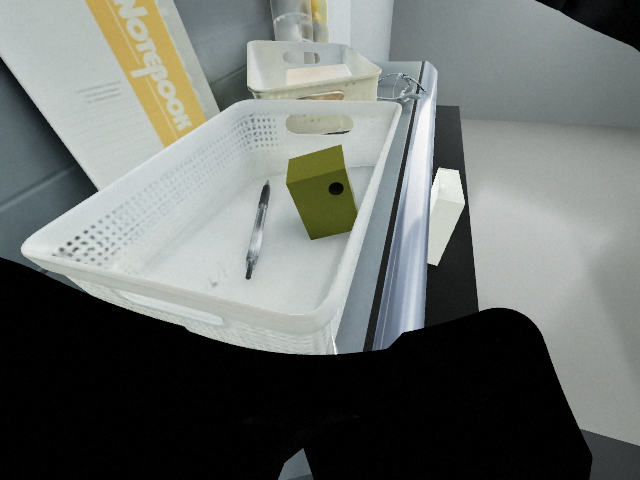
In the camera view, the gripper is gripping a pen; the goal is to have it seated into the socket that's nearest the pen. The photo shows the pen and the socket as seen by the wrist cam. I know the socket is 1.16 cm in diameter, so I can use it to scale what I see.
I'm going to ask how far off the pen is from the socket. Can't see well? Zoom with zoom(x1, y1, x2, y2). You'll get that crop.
zoom(160, 130, 440, 410)
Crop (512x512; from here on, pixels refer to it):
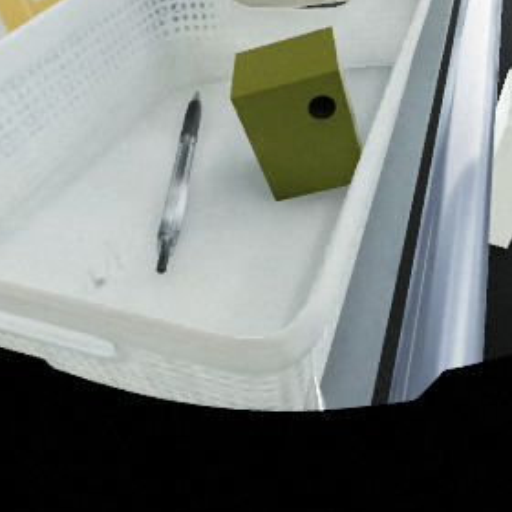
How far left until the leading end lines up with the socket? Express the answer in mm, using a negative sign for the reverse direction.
-9.4
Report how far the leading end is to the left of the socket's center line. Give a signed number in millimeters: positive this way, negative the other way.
9.4
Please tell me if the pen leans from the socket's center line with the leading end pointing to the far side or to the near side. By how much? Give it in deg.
Can't tell exactly from this view: somewhere between 12° to the near side and 20° to the far side. I'd look again from closer, or from another side.
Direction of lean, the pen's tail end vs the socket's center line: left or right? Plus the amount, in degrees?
Hard to tell from this view: somewhere between 17° left and 13° right. I'd look again from closer, or from another side.
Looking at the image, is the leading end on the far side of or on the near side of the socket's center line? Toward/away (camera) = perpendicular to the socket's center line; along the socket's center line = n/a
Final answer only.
far side
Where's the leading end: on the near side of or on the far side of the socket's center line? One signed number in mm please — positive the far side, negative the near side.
6.1
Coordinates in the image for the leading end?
(313, 376)
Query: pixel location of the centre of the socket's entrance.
(322, 107)
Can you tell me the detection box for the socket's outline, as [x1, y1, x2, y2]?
[307, 95, 336, 119]
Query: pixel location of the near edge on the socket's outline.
(321, 95)
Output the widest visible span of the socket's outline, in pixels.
29
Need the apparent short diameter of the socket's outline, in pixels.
24
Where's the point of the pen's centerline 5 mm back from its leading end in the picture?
(313, 395)
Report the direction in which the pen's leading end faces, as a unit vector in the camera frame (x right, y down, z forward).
[-0.02, -0.69, 0.72]
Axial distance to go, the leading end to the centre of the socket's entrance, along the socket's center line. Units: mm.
116.0 mm
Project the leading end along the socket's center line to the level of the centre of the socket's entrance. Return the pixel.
(300, 121)
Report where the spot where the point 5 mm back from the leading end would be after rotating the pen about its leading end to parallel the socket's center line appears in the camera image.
(313, 395)
